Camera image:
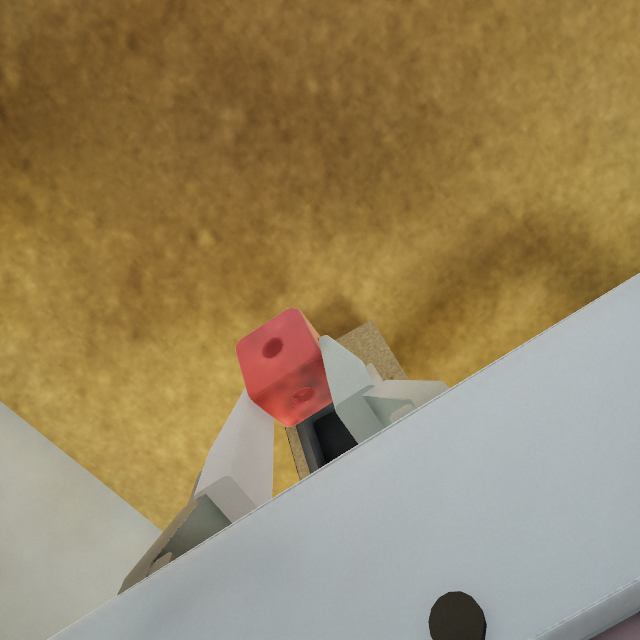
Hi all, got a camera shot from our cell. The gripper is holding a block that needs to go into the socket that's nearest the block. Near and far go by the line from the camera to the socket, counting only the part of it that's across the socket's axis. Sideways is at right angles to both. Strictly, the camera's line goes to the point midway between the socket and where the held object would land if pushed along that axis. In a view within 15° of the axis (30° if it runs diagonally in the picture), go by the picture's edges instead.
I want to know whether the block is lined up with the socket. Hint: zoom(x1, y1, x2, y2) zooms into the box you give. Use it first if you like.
zoom(210, 300, 420, 510)
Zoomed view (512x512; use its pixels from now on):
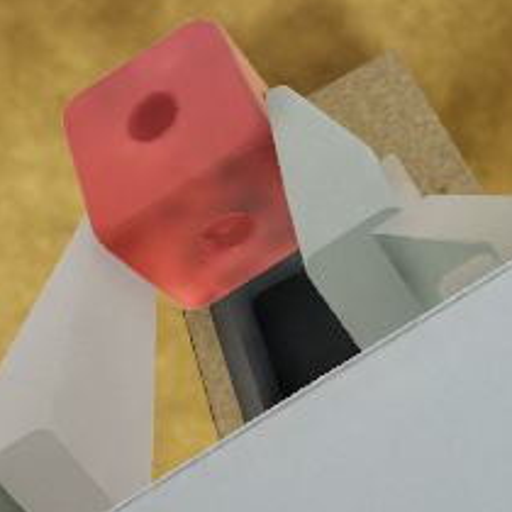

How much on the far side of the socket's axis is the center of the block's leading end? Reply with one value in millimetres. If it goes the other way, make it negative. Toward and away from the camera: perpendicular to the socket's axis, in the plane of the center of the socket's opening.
13.4

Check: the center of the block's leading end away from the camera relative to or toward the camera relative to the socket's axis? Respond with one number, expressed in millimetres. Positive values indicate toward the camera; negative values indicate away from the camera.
-13.4

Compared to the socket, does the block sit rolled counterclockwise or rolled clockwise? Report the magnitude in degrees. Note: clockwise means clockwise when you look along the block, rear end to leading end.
counterclockwise, 3 degrees

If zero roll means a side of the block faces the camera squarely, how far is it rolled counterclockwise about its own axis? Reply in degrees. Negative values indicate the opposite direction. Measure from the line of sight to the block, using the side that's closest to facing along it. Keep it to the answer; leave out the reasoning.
-16

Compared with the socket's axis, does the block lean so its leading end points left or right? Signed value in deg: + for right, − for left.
1

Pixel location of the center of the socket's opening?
x=323, y=300

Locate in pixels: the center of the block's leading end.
x=239, y=206

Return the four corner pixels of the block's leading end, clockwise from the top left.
x=147, y=190, x=281, y=104, x=345, y=225, x=193, y=320

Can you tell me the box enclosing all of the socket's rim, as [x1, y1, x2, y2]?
[218, 185, 446, 430]

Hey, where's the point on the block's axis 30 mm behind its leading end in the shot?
x=160, y=125

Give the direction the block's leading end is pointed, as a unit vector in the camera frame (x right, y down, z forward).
[0.42, 0.57, 0.70]

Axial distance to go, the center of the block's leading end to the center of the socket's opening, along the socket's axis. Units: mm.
22.9 mm

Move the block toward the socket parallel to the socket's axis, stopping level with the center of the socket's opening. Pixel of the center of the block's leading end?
x=286, y=257

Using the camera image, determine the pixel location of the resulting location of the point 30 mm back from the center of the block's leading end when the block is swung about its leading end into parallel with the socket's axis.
x=164, y=123
